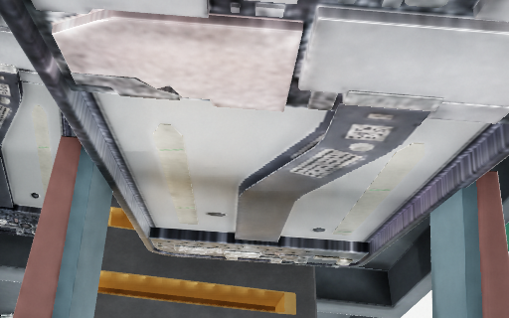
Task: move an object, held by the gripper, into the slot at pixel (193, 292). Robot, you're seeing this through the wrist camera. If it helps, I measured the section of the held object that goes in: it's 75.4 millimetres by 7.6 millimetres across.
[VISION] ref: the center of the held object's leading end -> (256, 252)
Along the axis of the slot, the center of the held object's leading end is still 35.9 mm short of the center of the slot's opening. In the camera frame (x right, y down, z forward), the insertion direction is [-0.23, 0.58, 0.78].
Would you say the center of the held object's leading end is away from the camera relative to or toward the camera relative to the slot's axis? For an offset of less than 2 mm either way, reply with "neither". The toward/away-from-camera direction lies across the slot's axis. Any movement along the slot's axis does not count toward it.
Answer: away

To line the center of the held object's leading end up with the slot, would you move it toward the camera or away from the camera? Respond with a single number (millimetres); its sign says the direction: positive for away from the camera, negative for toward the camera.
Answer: -7.8

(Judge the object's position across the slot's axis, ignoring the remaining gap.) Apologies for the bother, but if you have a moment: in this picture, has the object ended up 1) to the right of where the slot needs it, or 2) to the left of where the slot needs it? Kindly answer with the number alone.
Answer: 1

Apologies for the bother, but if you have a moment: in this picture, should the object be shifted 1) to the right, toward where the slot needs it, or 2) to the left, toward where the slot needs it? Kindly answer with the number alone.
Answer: 2

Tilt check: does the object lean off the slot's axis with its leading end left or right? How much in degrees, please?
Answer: right, 4 degrees

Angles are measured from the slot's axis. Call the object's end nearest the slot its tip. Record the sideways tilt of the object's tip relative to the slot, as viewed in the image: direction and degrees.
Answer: Right, 4°

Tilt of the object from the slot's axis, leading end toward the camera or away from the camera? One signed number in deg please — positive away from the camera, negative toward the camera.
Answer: 18

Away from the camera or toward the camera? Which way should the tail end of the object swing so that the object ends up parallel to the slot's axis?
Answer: away

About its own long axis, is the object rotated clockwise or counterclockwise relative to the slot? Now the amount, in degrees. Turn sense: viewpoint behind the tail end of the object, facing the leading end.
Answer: 0 degrees
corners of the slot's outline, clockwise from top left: (98, 271), (284, 293), (284, 313), (93, 292)
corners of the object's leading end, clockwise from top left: (166, 235), (346, 248), (346, 268), (163, 256)
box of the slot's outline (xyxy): [93, 271, 284, 313]
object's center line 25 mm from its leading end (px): (260, 236)
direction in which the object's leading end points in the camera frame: [-0.05, 0.35, 0.93]
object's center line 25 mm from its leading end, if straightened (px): (273, 217)
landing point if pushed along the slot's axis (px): (236, 291)
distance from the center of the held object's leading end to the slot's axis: 17.9 mm
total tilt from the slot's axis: 19 degrees
